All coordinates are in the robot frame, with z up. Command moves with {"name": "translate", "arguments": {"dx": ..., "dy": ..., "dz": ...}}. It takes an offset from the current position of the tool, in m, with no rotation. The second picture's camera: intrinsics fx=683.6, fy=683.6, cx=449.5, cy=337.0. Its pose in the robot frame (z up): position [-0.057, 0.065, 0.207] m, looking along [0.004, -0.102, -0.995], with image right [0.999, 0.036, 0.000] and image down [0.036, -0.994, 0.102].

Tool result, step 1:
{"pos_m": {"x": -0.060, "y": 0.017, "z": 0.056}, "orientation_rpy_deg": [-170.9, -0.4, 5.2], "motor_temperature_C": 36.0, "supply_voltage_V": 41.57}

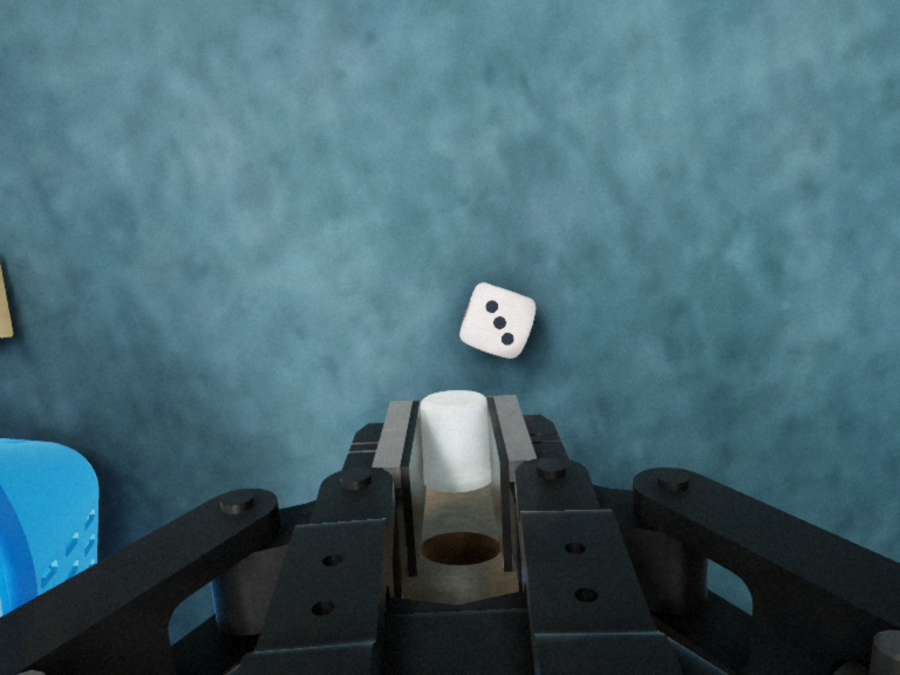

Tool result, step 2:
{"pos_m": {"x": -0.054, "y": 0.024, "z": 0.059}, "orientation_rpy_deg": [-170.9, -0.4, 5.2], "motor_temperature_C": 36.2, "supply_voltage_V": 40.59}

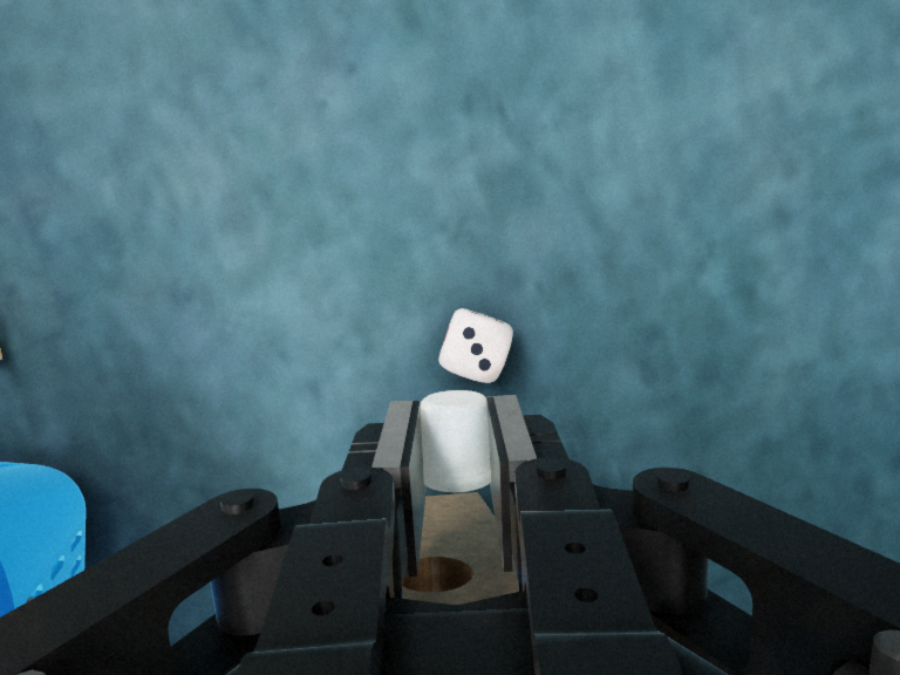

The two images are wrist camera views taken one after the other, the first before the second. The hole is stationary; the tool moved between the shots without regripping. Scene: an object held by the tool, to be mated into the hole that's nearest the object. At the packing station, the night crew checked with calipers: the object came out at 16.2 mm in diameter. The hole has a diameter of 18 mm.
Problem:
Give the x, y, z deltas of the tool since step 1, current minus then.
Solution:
{"x": 0.006, "y": 0.007, "z": 0.003}

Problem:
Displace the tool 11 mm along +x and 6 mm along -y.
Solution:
{"name": "translate", "arguments": {"dx": 0.011, "dy": -0.006, "dz": 0.000}}

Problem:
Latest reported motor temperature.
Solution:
36.2 C
